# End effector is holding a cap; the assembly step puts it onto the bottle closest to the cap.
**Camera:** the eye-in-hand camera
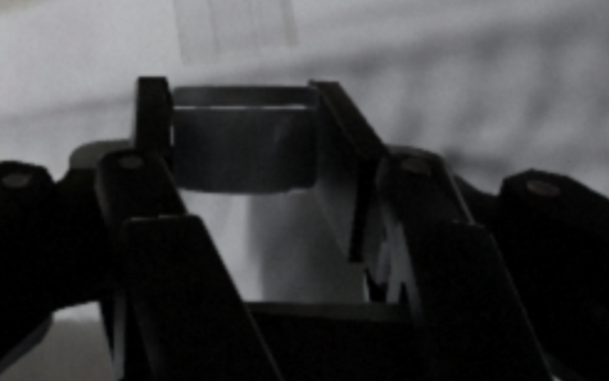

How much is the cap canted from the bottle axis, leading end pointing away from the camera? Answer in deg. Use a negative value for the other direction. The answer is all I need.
0
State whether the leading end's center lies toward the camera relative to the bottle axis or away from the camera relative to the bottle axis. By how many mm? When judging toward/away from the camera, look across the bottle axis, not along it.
Can't tell exactly from this view: somewhere between 11.0 mm toward and 14.0 mm away. I'd look again from closer, or from another side.
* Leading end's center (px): [243, 88]
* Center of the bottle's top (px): [240, 56]
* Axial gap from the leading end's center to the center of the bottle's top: 6.7 mm
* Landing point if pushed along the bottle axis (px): [239, 56]
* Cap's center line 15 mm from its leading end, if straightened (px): [255, 159]
